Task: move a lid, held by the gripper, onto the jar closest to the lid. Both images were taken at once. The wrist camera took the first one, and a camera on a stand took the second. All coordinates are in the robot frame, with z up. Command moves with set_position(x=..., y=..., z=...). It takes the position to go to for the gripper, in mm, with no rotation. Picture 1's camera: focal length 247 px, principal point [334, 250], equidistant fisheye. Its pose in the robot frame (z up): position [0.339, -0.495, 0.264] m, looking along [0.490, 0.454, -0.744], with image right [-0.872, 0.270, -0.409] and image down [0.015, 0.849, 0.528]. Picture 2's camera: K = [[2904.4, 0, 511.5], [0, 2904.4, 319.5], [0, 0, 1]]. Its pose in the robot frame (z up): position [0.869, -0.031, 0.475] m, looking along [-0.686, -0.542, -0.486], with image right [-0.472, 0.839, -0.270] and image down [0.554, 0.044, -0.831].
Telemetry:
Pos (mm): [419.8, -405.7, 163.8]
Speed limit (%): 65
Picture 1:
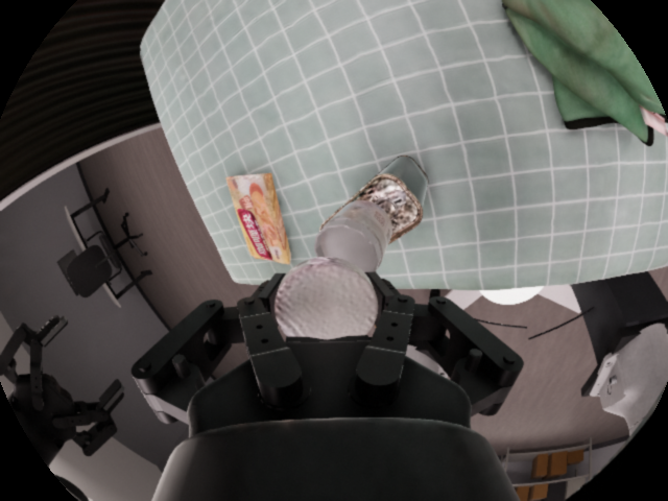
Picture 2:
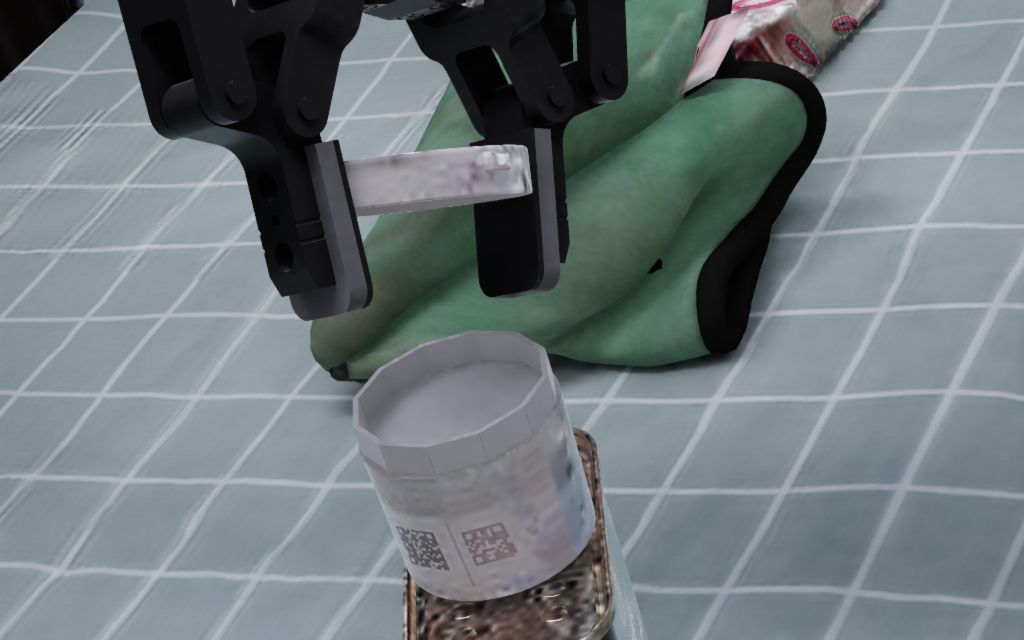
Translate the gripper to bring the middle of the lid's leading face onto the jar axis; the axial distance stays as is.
set_position(x=427.0, y=-407.2, z=163.8)

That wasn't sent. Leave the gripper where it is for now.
set_position(x=419.8, y=-405.7, z=163.8)

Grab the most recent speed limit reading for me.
65%
